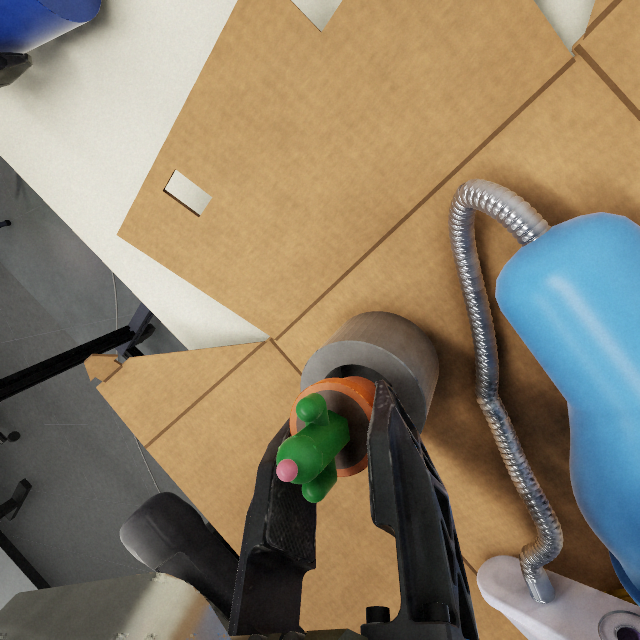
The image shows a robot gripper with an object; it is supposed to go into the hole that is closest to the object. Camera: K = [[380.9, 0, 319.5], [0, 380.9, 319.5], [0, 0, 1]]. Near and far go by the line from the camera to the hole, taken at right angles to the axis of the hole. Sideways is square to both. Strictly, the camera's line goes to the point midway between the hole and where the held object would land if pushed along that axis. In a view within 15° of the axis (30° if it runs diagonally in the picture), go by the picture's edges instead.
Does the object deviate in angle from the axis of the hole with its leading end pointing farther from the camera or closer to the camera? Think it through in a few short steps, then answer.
Leading end at [357, 407]
50 mm back along its center line: [307, 452]
If it were straight, that would be at [307, 491]
The difference has a component of 27.1 px closer to the camera
At about 2.2 px/mm, that's 27.1 / 2.2 = 12.3 mm
Its rear end leans asin(12.3 / 50) = 14° that way, so its leading end points farther from the camera
Answer: Farther
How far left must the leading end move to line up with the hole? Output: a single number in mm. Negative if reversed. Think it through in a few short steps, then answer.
Leading end at [357, 407], hole at [358, 401]
Gap along the axis ≈ 4.2 mm
Pushed straight in, it lands at [360, 402]
Its miss has a component of 1.1 px right
Scale that way ≈ 2.32 px/mm
Offset = 1.1 / 2.32 = 0.5 mm
Answer: 0.5
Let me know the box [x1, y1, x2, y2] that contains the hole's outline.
[320, 364, 400, 437]
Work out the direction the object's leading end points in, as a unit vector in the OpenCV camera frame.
[0.40, -0.07, 0.91]
